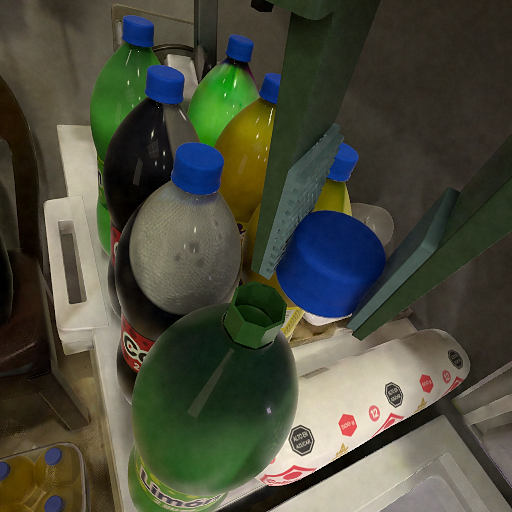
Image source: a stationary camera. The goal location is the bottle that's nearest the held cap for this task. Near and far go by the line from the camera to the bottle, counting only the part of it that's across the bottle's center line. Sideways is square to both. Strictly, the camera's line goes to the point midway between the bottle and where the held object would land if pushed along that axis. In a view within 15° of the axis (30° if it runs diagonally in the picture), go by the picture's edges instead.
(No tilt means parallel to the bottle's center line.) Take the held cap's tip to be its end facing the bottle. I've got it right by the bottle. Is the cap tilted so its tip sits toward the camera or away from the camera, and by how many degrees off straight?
Tip away from the camera, 5°

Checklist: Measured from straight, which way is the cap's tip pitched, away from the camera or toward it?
The tip is pitched 5° away from the camera.

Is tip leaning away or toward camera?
away

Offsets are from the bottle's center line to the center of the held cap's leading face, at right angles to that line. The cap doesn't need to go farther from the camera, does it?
Yes, it does.

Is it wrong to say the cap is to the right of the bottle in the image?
No

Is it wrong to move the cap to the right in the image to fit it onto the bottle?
Yes

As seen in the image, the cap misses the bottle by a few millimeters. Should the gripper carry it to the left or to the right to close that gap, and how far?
To the left, 14.9 mm
